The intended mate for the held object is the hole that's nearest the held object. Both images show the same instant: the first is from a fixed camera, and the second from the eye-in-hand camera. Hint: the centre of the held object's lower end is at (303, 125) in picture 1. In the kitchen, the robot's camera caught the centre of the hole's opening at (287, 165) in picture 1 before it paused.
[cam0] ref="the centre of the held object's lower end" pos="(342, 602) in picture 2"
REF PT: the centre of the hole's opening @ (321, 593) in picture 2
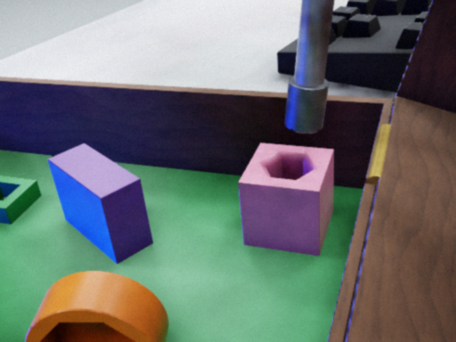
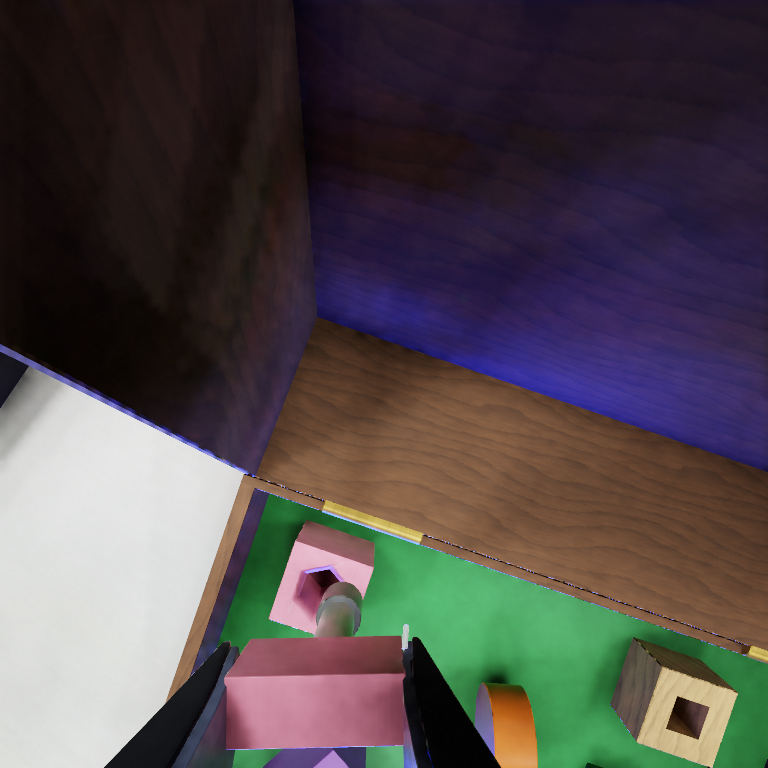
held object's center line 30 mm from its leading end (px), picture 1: (315, 25)
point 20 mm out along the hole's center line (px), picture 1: (285, 109)
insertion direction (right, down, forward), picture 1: [0.09, 0.85, 0.53]
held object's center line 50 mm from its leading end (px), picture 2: (322, 680)
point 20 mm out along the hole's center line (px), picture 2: (313, 622)
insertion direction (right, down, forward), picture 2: [-0.01, -0.01, 1.00]
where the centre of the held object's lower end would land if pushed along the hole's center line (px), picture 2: (346, 578)
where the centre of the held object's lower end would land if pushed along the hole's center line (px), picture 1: (304, 176)

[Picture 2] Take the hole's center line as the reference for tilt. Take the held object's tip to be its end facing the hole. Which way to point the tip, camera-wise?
Toward the camera.

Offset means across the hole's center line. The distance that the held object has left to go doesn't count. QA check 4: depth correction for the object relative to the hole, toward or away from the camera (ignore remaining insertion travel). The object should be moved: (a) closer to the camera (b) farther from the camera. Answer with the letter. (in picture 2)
b

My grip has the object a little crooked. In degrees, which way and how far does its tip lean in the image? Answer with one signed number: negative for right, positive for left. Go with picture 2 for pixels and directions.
-2°

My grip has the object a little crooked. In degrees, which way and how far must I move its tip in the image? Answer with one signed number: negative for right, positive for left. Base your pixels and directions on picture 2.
2°
